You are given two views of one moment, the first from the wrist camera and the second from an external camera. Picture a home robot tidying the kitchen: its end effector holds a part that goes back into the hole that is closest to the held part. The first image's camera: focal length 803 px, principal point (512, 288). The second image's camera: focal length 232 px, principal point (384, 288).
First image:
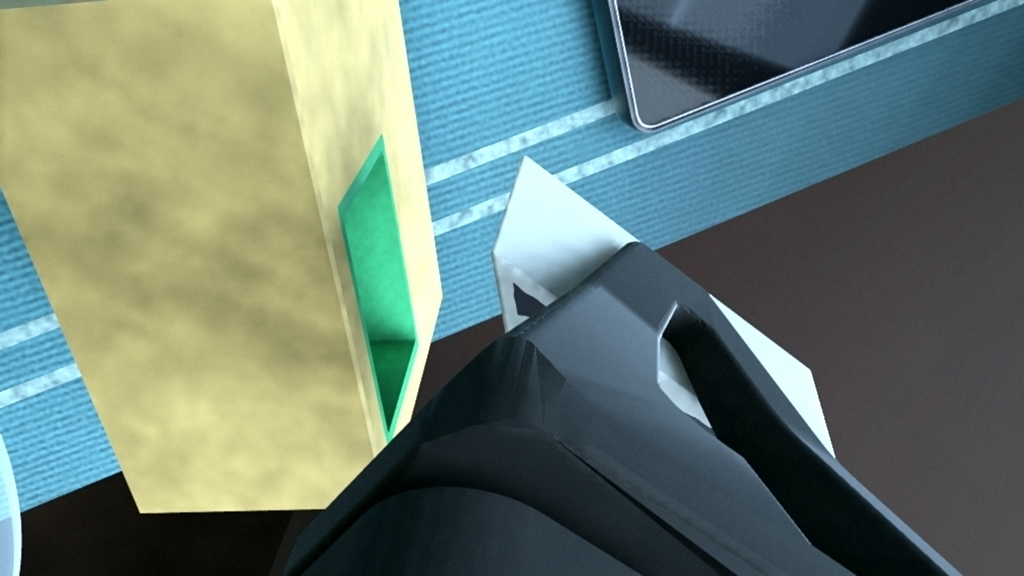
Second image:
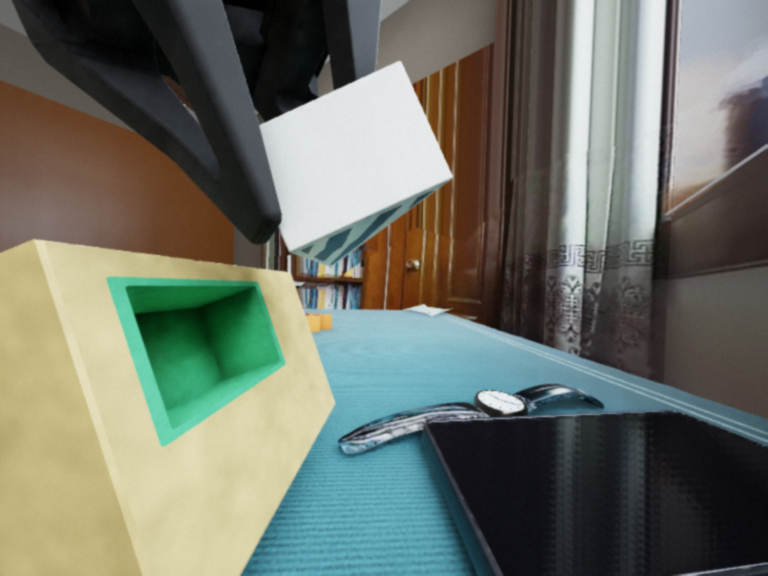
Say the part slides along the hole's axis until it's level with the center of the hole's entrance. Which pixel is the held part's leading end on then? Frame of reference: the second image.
(217, 249)

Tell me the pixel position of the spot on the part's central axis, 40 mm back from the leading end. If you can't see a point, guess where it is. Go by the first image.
(830, 314)

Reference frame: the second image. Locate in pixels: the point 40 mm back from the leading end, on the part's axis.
(413, 166)

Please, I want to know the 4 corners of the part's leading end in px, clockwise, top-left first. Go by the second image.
(234, 134), (300, 201), (330, 267), (288, 253)

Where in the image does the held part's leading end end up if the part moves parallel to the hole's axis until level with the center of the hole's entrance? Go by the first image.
(340, 336)

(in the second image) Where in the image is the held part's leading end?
(296, 219)

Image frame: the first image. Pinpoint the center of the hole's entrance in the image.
(385, 289)

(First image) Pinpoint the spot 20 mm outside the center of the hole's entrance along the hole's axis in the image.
(497, 283)

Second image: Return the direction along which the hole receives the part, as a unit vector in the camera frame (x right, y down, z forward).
[-0.94, 0.33, 0.07]

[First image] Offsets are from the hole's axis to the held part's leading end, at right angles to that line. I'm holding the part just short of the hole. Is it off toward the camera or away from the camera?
It's off toward the camera.

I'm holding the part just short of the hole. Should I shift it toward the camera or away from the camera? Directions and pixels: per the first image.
I should shift it away from the camera.

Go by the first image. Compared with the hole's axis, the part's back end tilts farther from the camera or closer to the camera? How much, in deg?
Closer, 6°

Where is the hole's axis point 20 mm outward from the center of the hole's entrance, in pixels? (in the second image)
(291, 312)

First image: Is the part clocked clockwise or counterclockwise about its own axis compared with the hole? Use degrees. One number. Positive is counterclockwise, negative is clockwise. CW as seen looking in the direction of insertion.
+2

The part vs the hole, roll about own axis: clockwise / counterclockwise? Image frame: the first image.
Counterclockwise

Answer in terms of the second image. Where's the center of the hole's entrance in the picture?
(227, 335)

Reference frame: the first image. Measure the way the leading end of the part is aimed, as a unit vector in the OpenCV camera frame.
[-0.98, 0.05, 0.20]

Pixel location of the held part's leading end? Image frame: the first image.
(529, 328)

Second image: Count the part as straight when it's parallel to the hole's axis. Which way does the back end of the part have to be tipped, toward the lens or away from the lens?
Toward the lens
